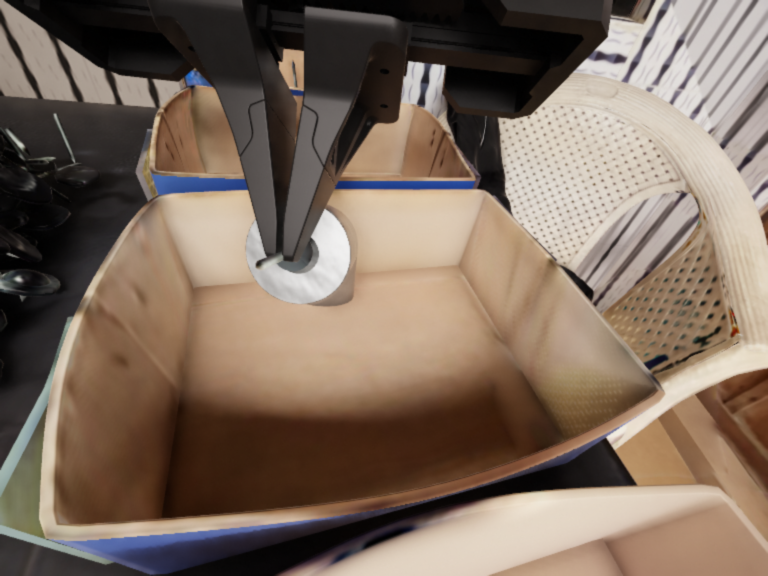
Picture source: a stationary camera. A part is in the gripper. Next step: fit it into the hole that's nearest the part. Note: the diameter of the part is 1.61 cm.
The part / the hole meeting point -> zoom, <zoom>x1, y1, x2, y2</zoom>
<zoom>260, 190, 360, 290</zoom>
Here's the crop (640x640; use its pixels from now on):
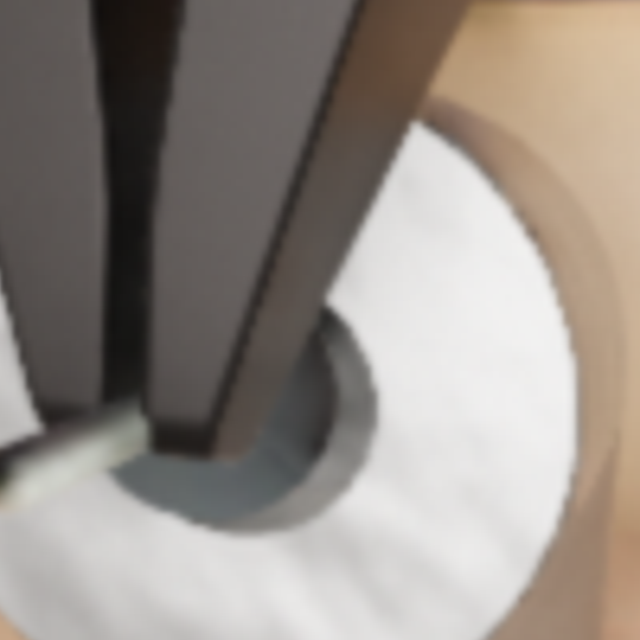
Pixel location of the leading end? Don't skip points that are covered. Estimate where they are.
[212, 392]
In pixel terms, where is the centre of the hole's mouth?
[244, 406]
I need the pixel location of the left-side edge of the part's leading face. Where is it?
[84, 392]
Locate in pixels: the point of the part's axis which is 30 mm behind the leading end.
[62, 458]
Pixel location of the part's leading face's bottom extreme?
[220, 518]
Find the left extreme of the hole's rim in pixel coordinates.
[108, 406]
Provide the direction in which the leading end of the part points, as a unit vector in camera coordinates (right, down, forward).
[-0.01, -0.22, 0.98]
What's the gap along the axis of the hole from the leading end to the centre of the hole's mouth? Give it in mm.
Unclear when looking along the axis: roughly 0 to 9 mm. A look from the side would help.
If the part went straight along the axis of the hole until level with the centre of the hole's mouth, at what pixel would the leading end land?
[223, 387]
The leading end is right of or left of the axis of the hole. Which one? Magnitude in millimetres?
Left, 1.3 mm
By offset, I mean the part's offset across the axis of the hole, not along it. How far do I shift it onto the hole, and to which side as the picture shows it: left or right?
1.3 mm to the right
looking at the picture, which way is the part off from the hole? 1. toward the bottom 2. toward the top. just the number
2
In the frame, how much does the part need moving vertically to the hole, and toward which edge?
1.2 mm, toward the bottom edge
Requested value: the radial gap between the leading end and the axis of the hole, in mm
1.7 mm
